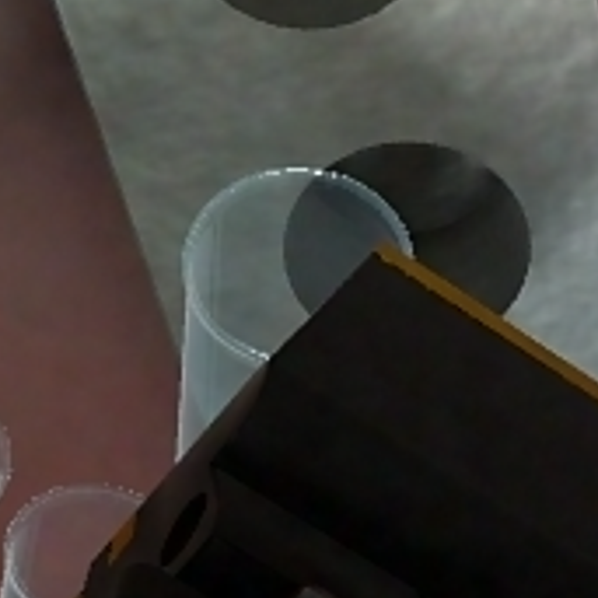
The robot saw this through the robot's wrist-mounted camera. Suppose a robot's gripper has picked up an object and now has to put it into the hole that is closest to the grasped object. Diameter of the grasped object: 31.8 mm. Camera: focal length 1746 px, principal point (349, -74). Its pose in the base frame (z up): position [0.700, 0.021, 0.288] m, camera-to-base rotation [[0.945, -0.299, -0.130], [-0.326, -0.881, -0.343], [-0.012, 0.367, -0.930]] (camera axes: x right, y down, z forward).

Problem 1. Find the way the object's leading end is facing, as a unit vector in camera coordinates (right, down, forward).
[0.01, -0.37, 0.93]
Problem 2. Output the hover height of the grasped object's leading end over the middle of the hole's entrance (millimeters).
3 mm
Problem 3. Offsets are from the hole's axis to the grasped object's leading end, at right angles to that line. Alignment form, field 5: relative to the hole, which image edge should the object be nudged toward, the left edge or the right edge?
Right edge
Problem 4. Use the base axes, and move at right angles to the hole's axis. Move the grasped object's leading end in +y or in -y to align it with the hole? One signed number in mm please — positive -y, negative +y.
4
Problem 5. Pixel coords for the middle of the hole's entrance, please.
(406, 251)
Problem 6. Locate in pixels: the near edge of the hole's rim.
(410, 141)
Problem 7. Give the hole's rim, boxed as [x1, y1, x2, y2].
[283, 141, 531, 355]
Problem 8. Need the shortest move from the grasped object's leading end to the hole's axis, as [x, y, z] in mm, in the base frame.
[14.4, -4.1, 0.0]
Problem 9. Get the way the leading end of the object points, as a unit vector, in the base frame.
[0.00, 0.00, -1.00]
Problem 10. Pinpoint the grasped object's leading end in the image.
(298, 266)
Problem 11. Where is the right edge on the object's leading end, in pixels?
(414, 268)
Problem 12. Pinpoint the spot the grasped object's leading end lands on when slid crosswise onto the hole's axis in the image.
(407, 262)
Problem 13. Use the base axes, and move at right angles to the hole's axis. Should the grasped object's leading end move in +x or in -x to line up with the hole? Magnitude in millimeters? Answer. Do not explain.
+x, 14 mm
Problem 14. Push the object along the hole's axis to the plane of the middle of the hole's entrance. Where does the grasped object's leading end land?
(299, 255)
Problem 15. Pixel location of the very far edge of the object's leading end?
(297, 363)
